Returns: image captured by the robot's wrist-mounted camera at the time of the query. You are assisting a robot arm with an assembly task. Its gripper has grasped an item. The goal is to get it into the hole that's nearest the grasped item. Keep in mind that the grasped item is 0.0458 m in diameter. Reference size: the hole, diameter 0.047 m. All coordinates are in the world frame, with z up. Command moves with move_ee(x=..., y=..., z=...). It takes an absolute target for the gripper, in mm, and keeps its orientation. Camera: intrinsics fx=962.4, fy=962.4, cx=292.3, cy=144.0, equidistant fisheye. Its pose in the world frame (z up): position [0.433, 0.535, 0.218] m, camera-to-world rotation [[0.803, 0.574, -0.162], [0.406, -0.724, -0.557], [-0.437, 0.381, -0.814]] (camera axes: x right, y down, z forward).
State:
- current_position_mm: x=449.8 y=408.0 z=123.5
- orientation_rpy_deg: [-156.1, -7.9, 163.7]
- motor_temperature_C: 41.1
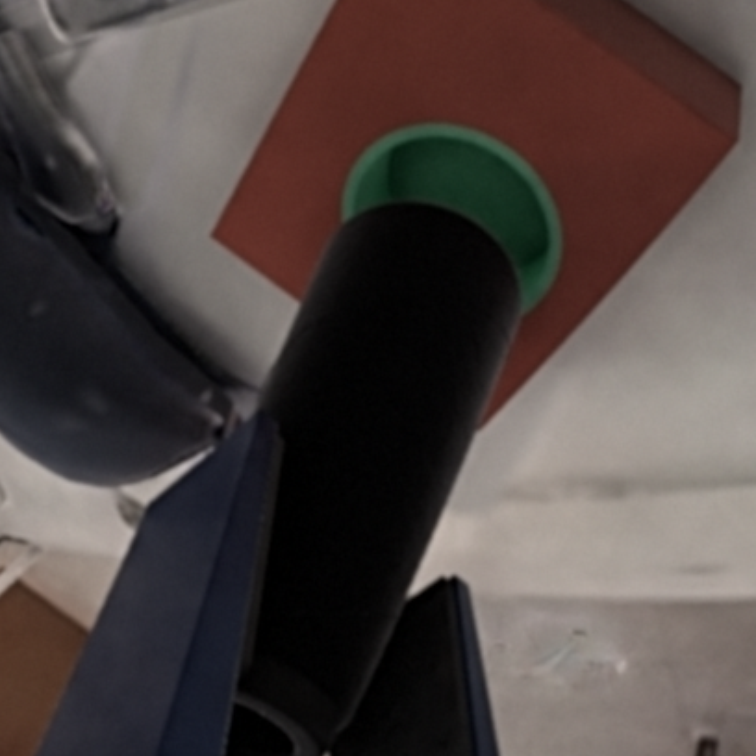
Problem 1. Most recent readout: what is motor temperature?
41.1 C
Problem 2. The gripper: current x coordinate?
449.8
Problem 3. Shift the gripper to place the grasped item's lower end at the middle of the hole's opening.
move_ee(x=448.2, y=415.6, z=113.4)
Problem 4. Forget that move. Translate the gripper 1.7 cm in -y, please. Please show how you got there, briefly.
Now at x=449.8 y=408.0 z=123.5
Move by x=0.0 y=-17.0 z=0.0
x: 449.8 + 0.0 = 449.8
y: 408.0 - 17.0 = 391.0
z: 123.5 + 0.0 = 123.5
Answer: move_ee(x=449.8, y=391.0, z=123.5)
